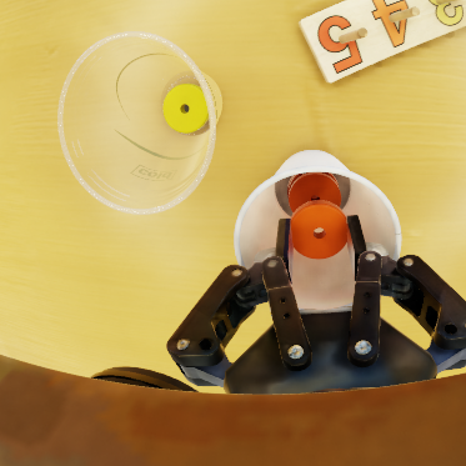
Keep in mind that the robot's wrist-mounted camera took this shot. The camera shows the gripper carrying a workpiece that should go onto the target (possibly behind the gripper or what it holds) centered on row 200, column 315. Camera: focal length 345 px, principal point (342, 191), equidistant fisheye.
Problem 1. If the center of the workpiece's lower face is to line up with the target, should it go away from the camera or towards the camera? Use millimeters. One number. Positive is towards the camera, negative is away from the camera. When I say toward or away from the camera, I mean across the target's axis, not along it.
7

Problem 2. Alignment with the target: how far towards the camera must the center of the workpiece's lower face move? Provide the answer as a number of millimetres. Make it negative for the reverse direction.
7

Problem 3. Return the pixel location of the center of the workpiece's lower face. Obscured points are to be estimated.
(318, 227)

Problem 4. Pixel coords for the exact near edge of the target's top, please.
(312, 175)

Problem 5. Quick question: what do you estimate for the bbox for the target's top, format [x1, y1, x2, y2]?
[289, 175, 341, 224]

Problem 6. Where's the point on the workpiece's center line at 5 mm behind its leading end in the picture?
(318, 230)

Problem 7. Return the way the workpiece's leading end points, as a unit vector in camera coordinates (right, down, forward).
[-0.13, -0.31, 0.94]

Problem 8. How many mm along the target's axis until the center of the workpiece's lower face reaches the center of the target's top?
Can't tell exactly at this size: probably 23 to 48 mm. A closer look would help.

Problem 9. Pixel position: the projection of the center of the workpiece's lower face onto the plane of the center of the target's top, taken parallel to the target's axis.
(316, 209)

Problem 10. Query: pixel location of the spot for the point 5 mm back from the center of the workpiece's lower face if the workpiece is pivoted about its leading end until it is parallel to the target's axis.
(318, 230)
